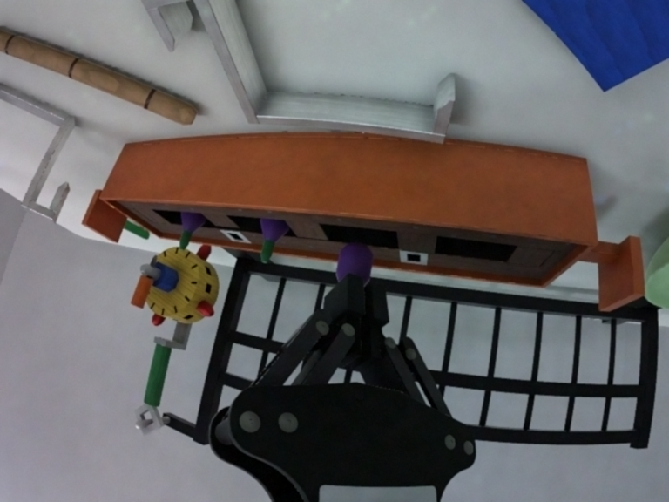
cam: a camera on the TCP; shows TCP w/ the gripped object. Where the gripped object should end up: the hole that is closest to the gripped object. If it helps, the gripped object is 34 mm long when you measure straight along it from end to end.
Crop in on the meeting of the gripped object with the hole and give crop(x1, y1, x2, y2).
crop(290, 130, 460, 300)
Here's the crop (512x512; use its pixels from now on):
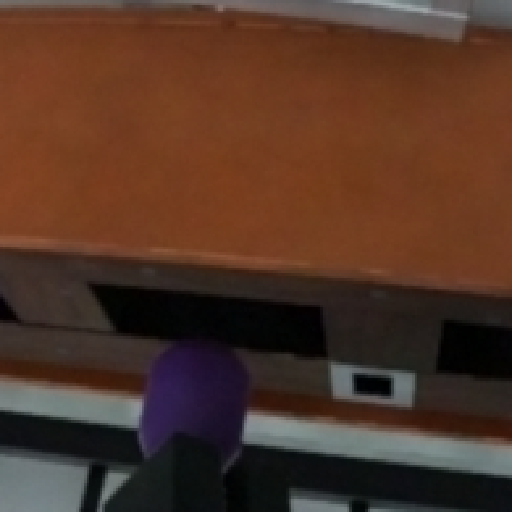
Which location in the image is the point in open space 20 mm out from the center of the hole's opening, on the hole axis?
(184, 445)
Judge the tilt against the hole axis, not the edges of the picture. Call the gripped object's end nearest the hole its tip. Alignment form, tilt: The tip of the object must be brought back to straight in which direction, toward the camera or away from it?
The tip must be brought back 7° toward the camera.
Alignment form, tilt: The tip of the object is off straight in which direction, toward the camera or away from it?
The tip is off straight by 7° away from the camera.
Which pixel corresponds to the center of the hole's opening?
(208, 322)
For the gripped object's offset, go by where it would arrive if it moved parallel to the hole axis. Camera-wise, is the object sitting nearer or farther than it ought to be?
nearer
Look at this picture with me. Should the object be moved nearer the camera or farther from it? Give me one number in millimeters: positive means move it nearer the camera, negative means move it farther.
-3.1 mm
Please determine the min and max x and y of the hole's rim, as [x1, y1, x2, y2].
[78, 280, 329, 362]
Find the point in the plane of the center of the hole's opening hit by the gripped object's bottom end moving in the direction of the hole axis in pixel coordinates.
(213, 315)
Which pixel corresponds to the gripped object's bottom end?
(205, 354)
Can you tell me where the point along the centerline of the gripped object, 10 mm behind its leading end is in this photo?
(194, 414)
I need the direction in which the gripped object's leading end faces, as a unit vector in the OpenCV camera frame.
[0.20, -0.88, 0.43]
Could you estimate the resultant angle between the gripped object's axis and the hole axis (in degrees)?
7°
